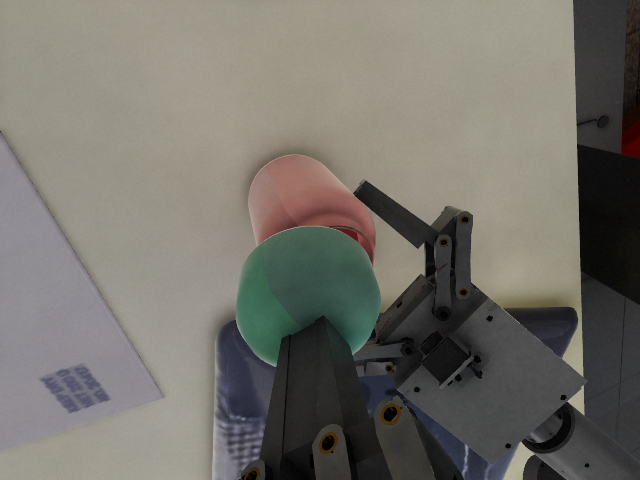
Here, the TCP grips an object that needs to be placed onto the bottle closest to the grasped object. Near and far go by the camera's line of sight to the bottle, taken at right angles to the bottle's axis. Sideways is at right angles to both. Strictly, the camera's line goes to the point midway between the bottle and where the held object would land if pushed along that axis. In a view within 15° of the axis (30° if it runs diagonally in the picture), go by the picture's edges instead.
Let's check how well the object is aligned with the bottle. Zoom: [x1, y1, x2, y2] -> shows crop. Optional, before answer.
[190, 140, 490, 440]
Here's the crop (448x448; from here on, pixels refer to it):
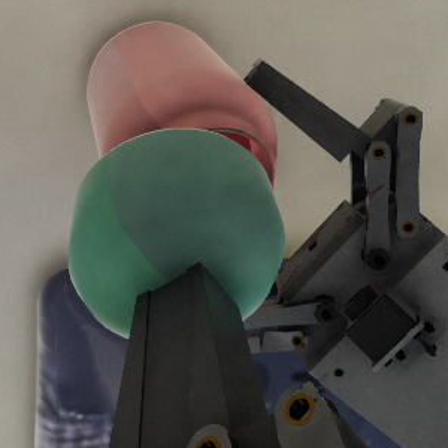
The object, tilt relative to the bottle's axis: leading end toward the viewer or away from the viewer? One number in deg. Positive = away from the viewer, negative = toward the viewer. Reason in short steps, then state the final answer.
Leading end at (172, 211)
30 mm back along its center line: (179, 269)
If it were straight, that would be at (192, 261)
The difference has a component of 2.6 px away from the viewer
At about 2.43 px/mm, that's 2.6 / 2.43 = 1.1 mm
Its tail end leans asin(1.1 / 30) = 2° that way, so its leading end points toward the viewer
=> -2
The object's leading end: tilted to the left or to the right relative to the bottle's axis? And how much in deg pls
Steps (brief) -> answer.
Leading end at (172, 211)
30 mm back along its center line: (179, 269)
If it were straight, that would be at (192, 261)
The difference has a component of 15.4 px to the left
At about 3.15 px/mm, that's 15.4 / 3.15 = 4.9 mm
Its tail end leans asin(4.9 / 30) = 9° that way, so its leading end points to the right
=> 9° right
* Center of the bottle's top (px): (209, 189)
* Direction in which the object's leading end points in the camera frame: [-0.11, -0.52, 0.85]
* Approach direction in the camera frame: [-0.24, -0.43, 0.87]
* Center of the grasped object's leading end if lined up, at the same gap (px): (216, 203)
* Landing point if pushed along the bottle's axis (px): (167, 196)
